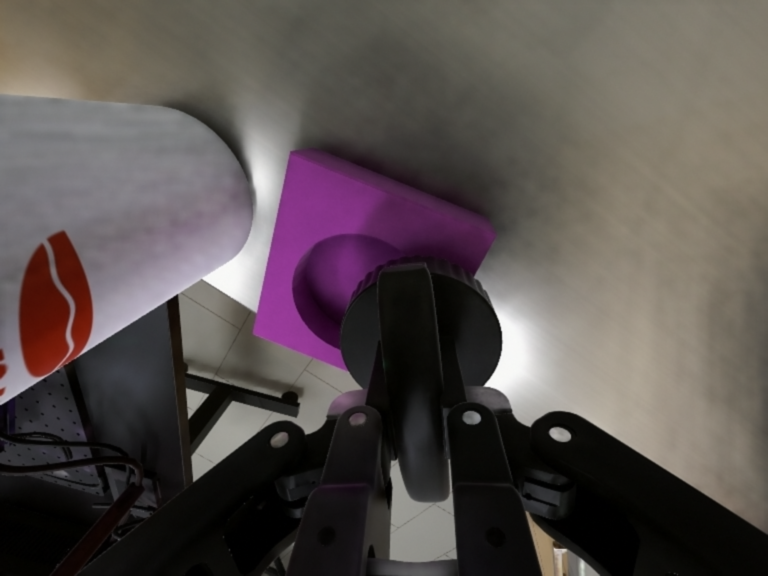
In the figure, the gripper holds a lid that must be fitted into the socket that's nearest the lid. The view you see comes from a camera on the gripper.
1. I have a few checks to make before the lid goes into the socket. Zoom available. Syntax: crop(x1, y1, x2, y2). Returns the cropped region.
crop(240, 120, 640, 520)
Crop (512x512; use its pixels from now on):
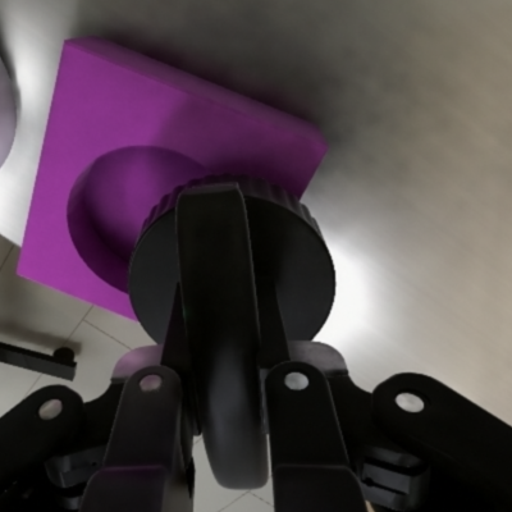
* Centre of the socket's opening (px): (150, 229)
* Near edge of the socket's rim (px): (170, 148)
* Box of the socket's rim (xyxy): [67, 145, 237, 300]
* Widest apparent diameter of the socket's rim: 175 px
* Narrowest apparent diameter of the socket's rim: 149 px
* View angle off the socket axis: 31°
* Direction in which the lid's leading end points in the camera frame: [0.09, -0.38, 0.92]
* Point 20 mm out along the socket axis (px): (137, 254)
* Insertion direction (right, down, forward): [0.16, -0.43, 0.89]
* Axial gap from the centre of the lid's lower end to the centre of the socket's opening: 10.8 mm
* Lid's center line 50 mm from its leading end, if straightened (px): (216, 358)
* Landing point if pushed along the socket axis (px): (230, 246)
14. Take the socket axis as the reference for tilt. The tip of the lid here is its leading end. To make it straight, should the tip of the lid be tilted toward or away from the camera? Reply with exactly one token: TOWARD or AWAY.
TOWARD
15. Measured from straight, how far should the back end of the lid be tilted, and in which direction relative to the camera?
4°, away from the camera
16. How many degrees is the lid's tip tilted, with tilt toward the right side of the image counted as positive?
-3°
